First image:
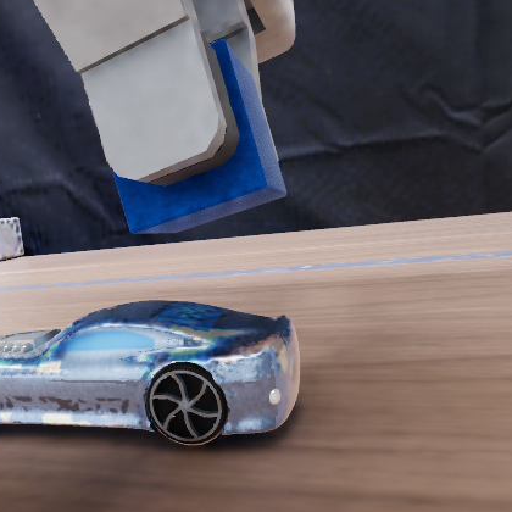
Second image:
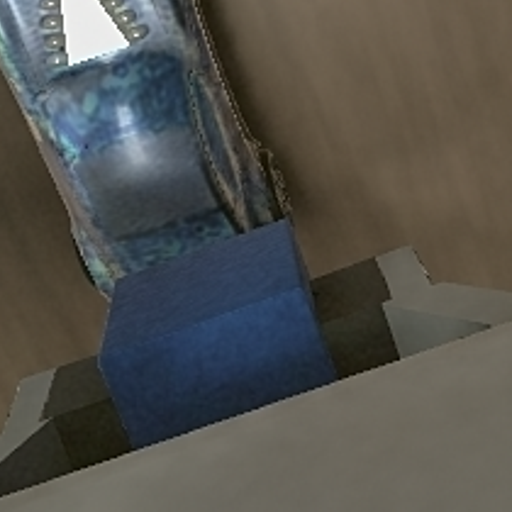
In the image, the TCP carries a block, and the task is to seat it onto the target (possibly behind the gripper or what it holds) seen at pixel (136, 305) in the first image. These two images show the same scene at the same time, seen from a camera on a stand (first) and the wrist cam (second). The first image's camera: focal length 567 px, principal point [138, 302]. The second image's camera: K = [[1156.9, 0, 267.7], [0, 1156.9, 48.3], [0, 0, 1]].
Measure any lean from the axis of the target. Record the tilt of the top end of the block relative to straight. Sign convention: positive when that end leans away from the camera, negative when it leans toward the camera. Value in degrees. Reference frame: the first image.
8°
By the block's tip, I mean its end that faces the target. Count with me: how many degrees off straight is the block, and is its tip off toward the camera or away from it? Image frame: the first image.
8 degrees, toward the camera.
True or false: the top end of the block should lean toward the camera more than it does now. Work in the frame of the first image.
True
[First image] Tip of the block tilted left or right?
Right
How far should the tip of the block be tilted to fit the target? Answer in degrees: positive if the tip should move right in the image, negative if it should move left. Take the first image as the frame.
-10°
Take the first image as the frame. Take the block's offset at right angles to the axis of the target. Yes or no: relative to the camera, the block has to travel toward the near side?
Yes
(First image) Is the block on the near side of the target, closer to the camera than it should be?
No
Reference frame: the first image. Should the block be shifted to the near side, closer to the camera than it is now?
Yes
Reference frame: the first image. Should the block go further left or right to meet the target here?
left
